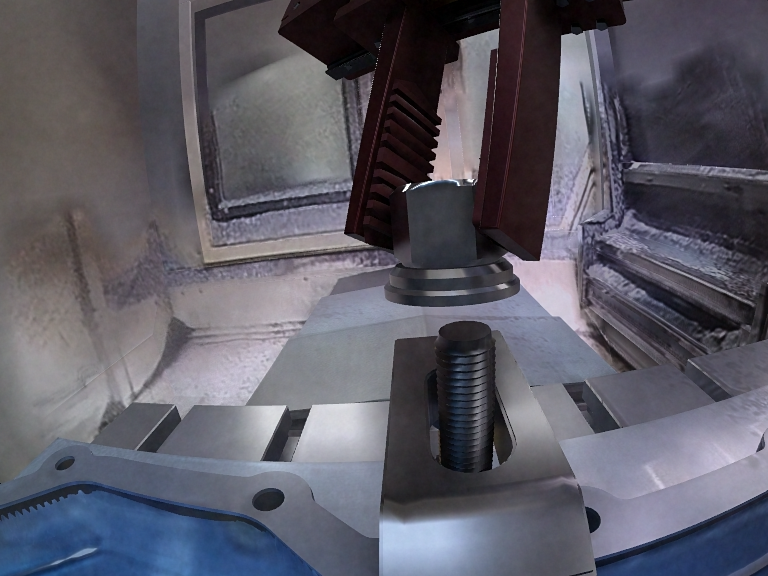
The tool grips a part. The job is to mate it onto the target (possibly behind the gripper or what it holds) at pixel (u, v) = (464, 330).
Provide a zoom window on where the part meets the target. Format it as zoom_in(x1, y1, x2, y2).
zoom_in(370, 150, 580, 360)
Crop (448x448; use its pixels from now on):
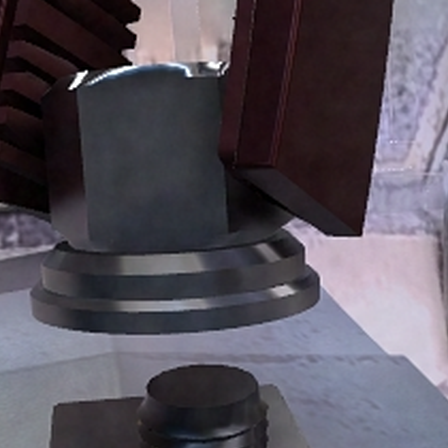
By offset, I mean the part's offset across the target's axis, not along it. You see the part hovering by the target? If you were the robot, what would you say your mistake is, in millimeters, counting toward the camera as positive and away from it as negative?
-3 mm
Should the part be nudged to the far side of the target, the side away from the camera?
No
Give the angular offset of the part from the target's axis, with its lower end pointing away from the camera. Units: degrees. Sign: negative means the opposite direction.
-6.1
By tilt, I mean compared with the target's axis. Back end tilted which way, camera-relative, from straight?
Away from the camera.
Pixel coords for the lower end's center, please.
[175, 300]
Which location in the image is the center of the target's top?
[202, 384]
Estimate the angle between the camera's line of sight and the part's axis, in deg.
78.8°
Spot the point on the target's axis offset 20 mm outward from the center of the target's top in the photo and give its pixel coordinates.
[192, 207]
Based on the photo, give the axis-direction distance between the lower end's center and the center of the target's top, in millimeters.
9 mm
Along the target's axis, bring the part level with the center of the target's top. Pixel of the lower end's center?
[179, 377]
